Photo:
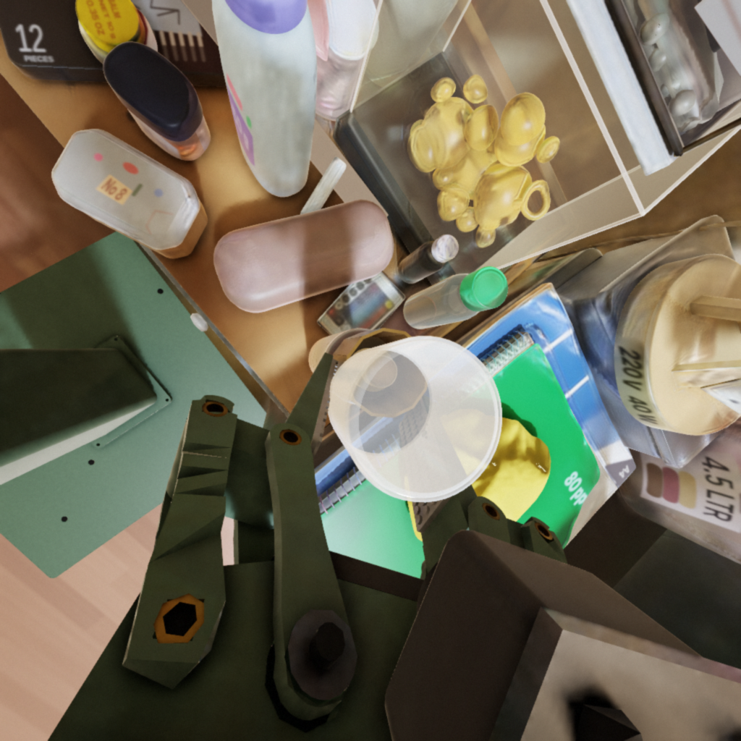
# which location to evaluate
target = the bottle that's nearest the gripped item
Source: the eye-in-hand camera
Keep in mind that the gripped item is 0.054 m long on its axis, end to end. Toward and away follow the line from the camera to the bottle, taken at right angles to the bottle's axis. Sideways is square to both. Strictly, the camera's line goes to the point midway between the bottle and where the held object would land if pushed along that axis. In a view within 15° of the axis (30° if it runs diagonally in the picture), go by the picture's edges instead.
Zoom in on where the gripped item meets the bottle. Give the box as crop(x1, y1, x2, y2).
crop(230, 300, 500, 570)
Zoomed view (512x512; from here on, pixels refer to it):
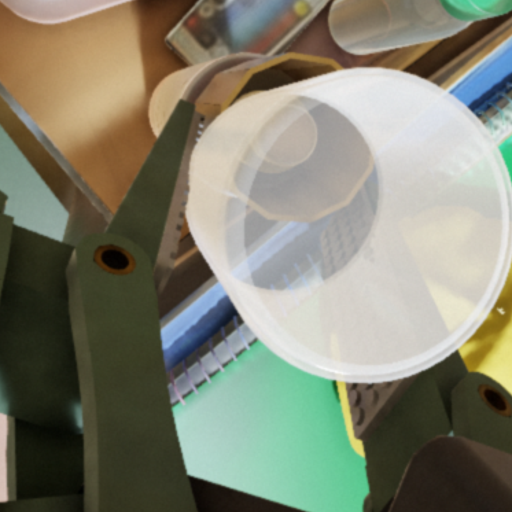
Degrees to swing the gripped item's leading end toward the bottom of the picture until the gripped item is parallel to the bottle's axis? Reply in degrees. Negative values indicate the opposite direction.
-3
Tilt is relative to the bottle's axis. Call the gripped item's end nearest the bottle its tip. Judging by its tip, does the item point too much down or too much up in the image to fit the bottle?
down
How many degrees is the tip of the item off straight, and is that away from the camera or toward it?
4°, away from the camera
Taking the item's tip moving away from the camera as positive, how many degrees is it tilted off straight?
4°
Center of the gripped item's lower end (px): x=286, y=192
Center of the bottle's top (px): x=300, y=138
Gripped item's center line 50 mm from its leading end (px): x=369, y=223
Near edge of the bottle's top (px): x=222, y=106
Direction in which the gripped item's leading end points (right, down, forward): [-0.21, 0.00, 0.98]
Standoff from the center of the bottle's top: 4.5 mm
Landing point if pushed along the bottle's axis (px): x=281, y=188
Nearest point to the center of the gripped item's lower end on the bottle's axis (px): x=306, y=140
